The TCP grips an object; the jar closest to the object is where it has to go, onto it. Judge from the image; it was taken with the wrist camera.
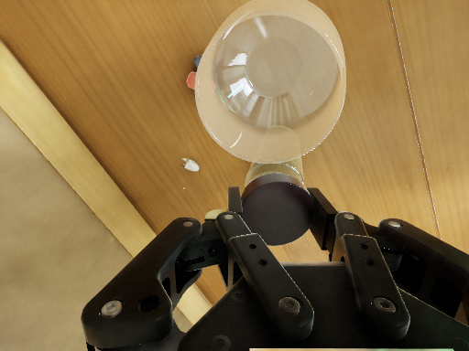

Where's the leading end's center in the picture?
(273, 205)
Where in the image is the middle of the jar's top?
(273, 196)
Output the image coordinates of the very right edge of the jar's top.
(303, 198)
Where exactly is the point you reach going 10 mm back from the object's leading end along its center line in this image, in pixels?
(276, 214)
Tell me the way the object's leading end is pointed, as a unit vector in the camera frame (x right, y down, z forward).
[-0.03, -0.42, 0.91]
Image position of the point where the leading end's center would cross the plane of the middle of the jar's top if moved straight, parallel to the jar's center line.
(274, 193)
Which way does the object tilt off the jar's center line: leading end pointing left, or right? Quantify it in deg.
left, 11 degrees
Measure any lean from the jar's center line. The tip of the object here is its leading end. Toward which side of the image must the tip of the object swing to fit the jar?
Right
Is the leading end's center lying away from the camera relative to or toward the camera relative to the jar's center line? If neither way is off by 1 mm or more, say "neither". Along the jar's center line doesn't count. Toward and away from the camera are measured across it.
toward
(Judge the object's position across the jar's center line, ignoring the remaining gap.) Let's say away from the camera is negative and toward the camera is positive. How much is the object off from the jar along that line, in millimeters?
+3 mm
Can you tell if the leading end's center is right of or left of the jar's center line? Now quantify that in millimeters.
right, 1 mm
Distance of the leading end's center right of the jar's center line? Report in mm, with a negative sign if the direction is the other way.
1
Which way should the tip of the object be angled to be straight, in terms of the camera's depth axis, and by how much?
Toward the camera, 5°
